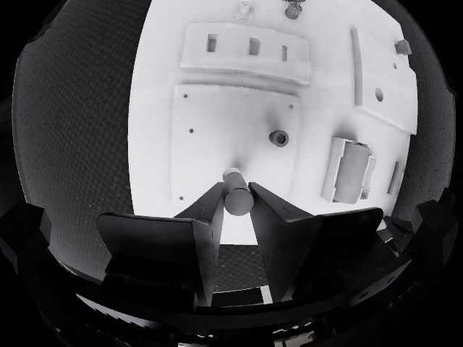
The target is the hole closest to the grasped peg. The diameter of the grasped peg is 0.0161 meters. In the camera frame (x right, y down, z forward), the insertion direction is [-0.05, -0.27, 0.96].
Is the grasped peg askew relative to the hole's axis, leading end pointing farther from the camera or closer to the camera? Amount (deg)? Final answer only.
5° farther

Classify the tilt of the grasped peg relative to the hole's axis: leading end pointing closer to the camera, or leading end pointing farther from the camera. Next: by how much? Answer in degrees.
5° farther

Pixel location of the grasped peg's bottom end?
(233, 181)

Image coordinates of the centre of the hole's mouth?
(232, 177)

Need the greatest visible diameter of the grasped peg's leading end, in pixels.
20

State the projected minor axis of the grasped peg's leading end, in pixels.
19

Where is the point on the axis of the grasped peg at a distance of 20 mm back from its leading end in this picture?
(235, 188)

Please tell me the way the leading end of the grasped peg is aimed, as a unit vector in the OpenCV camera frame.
[-0.04, -0.18, 0.98]

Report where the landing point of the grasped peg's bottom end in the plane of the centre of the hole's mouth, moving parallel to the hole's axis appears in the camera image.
(233, 177)
